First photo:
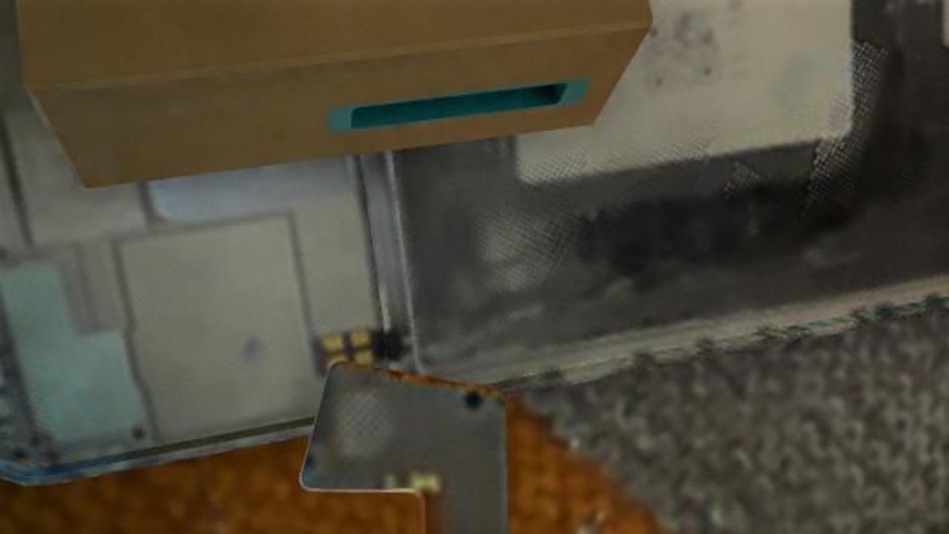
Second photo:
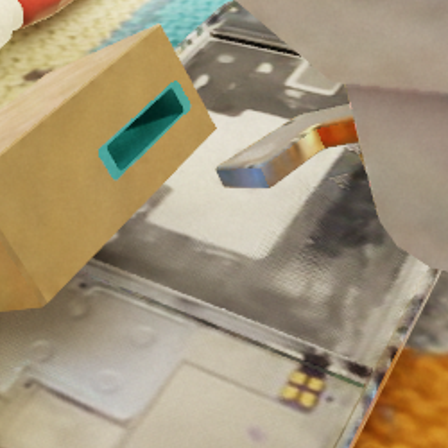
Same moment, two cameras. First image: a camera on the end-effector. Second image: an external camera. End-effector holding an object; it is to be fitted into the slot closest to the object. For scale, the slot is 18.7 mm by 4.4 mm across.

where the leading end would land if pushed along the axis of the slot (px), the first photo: [371, 140]
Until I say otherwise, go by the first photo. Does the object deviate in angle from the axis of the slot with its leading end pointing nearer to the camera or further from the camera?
further
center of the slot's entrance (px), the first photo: [459, 105]
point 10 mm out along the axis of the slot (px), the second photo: [197, 111]
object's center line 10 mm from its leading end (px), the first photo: [407, 488]
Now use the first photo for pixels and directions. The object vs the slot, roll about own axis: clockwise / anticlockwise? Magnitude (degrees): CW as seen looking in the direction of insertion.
6 deg clockwise
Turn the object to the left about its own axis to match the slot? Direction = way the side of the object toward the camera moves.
yes
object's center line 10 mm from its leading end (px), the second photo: [311, 143]
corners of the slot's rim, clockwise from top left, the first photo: [352, 108], [568, 82], [558, 103], [350, 129]
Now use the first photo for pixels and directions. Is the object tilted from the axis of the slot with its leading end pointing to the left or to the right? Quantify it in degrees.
12 deg right
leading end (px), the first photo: [412, 368]
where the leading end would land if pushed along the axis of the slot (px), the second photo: [138, 183]
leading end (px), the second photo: [253, 153]
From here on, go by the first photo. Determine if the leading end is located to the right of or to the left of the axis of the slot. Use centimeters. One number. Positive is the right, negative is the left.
-0.81
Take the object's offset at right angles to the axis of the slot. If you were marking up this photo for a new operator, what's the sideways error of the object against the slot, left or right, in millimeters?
Left, 8.1 mm
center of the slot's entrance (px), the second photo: [147, 127]
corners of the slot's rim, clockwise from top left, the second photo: [105, 146], [171, 86], [184, 110], [120, 172]
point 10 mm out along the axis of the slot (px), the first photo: [481, 214]
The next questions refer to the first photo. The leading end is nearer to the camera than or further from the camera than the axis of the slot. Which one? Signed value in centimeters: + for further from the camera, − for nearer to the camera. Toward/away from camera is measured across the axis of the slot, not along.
0.41
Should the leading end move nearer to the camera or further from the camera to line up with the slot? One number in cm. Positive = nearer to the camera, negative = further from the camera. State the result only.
0.41
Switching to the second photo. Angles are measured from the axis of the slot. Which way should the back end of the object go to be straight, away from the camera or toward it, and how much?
Away from the camera, 12 degrees.
